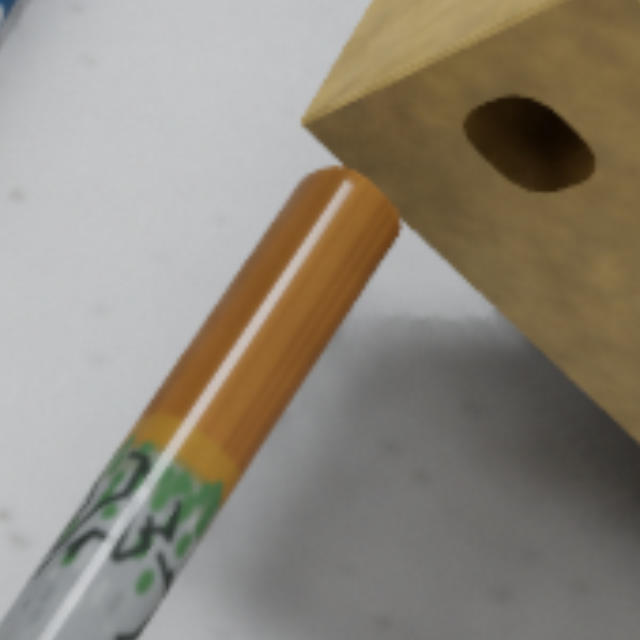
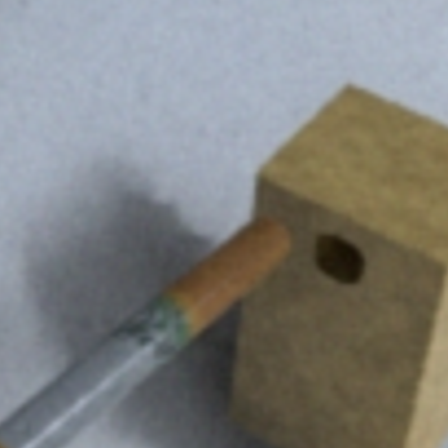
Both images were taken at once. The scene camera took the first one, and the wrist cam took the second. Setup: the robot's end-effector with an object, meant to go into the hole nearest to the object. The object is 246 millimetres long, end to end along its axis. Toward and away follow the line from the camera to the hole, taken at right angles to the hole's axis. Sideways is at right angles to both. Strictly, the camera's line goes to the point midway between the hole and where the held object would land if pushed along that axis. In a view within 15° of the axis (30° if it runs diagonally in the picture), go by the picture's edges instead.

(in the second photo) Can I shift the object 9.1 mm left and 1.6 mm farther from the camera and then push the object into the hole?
No. That move goes the wrong way. Swing the object's tail end 4 degrees right, pivoting on its leading end. Shift the object 9.1 mm right and 1.6 mm farther from the camera. Then push it straight in.

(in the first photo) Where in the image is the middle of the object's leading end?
(355, 198)

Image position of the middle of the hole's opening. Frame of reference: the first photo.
(529, 145)

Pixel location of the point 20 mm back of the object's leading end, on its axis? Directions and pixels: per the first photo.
(196, 439)

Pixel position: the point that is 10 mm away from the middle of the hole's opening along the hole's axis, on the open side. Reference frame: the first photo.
(467, 262)

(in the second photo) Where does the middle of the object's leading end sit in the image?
(273, 235)

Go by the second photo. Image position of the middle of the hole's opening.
(338, 259)

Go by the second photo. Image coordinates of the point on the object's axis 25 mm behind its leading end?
(161, 327)

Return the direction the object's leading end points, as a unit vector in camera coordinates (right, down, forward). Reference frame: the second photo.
[0.66, -0.49, 0.57]

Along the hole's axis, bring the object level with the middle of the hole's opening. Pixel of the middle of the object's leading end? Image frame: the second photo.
(297, 210)

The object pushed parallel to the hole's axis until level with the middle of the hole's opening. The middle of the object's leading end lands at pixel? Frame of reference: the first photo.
(398, 123)

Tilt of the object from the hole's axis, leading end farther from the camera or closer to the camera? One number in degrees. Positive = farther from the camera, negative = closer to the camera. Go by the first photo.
-3

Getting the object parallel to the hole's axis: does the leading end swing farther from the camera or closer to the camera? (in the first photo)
farther
